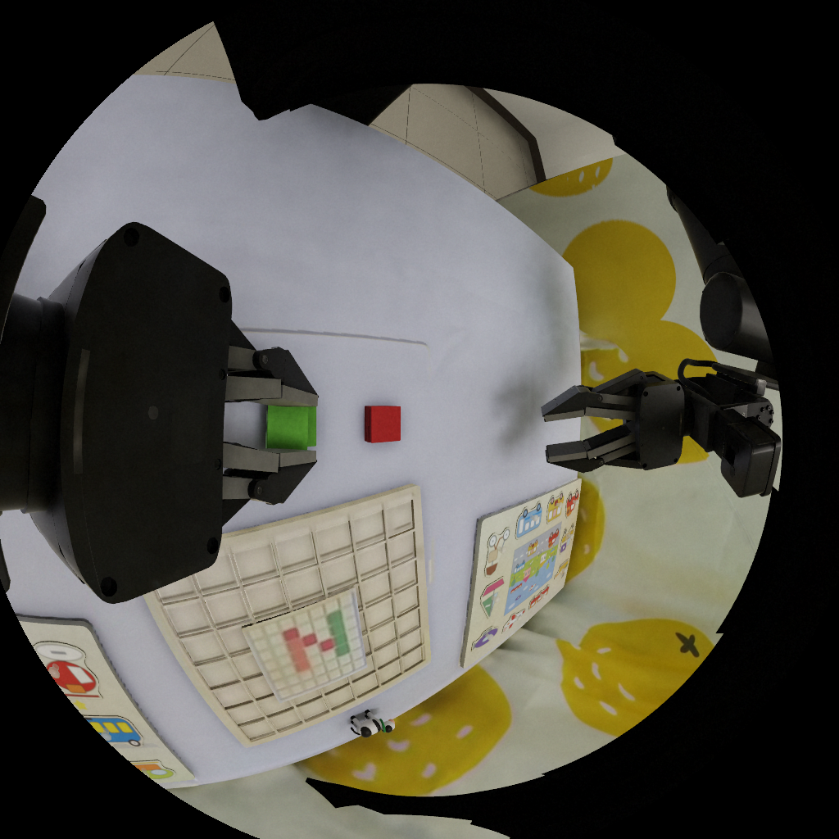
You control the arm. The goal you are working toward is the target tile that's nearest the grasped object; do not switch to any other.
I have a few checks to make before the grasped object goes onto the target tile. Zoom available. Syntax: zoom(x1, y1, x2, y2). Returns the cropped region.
zoom(210, 350, 340, 480)
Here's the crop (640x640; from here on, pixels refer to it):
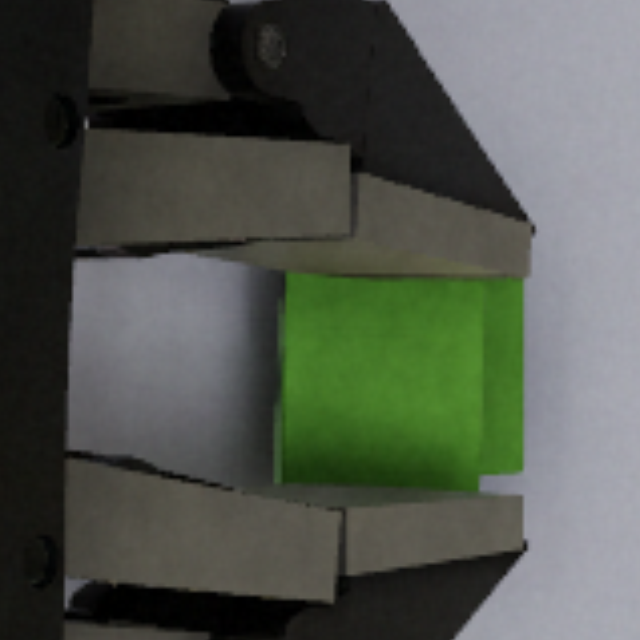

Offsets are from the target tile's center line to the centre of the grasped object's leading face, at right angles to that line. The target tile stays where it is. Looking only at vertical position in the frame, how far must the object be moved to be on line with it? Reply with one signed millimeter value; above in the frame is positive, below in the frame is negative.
+2.4 mm

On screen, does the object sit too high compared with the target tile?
No

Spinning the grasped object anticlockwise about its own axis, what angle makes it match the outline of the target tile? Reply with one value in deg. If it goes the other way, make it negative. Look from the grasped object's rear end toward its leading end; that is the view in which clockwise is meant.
+4

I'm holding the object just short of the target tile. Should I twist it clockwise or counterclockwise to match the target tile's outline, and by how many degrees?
Counterclockwise, 4 degrees.

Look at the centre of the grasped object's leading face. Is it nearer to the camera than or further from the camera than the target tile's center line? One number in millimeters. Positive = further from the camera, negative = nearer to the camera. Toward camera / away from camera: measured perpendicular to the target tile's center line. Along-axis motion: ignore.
-8.2

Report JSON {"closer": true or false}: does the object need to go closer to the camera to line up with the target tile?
{"closer": false}
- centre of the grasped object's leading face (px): (376, 383)
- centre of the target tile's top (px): (430, 375)
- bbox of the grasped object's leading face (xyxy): [273, 265, 477, 492]
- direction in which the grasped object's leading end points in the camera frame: [-0.72, 0.03, 0.70]
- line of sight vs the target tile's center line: 18 degrees
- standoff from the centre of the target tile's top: 5.5 mm
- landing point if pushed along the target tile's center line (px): (364, 379)
